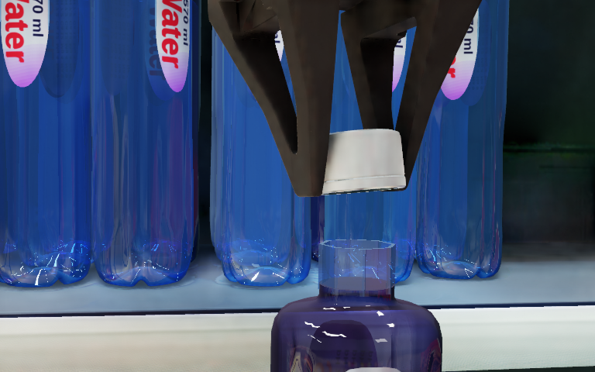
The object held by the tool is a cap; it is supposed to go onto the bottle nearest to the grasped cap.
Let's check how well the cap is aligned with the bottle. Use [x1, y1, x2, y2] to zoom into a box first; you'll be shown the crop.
[230, 90, 430, 290]
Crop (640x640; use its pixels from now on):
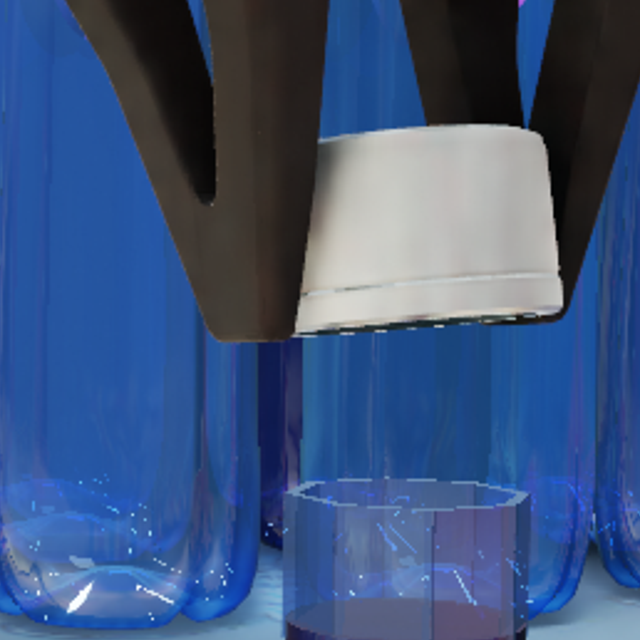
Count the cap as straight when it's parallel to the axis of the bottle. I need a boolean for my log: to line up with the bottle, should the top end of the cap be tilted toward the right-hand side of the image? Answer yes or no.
yes
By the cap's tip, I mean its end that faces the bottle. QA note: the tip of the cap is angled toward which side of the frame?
Right
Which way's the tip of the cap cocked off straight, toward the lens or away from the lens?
Toward
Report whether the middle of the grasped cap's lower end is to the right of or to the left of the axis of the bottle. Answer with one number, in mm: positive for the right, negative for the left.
0
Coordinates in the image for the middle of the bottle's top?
(407, 493)
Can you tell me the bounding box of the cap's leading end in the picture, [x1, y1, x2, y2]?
[263, 310, 563, 338]
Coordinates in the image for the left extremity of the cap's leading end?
(263, 337)
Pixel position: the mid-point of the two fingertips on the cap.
(390, 333)
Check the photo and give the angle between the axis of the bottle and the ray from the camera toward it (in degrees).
82 degrees
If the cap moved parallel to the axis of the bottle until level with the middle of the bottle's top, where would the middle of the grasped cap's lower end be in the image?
(409, 492)
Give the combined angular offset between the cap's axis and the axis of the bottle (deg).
8 degrees
